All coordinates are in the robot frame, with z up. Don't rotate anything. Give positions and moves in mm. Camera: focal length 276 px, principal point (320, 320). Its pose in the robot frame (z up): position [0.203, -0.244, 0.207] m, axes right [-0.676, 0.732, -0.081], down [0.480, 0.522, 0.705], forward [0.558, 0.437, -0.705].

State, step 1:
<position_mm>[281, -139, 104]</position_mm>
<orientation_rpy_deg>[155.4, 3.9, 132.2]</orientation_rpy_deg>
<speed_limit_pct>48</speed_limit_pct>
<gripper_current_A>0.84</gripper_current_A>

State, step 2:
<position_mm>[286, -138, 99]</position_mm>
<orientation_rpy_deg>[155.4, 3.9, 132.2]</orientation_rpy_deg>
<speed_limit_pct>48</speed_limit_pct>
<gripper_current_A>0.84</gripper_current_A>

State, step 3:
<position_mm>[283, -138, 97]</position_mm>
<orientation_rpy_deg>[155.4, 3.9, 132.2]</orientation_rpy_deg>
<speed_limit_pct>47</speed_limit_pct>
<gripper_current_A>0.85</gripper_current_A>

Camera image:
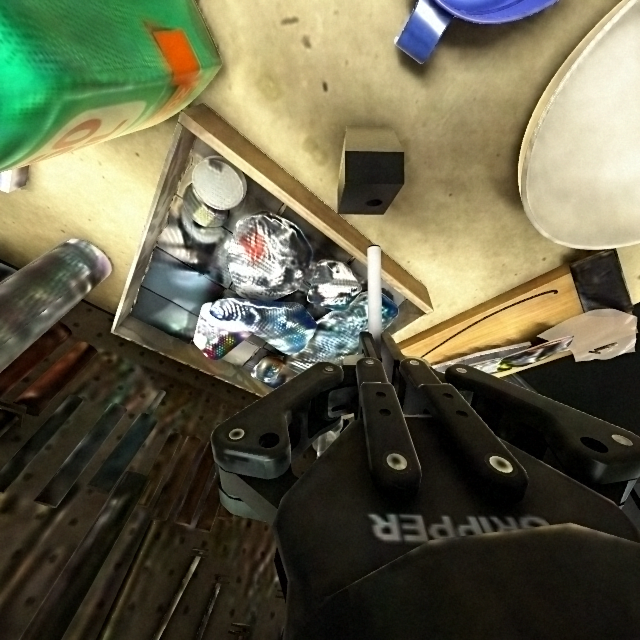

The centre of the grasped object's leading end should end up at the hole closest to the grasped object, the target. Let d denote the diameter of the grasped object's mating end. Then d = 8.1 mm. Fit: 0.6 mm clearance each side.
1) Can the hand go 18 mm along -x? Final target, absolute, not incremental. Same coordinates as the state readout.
[265, -138, 97]
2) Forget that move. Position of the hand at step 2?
[286, -138, 99]
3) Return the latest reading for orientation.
[155.4, 3.9, 132.2]
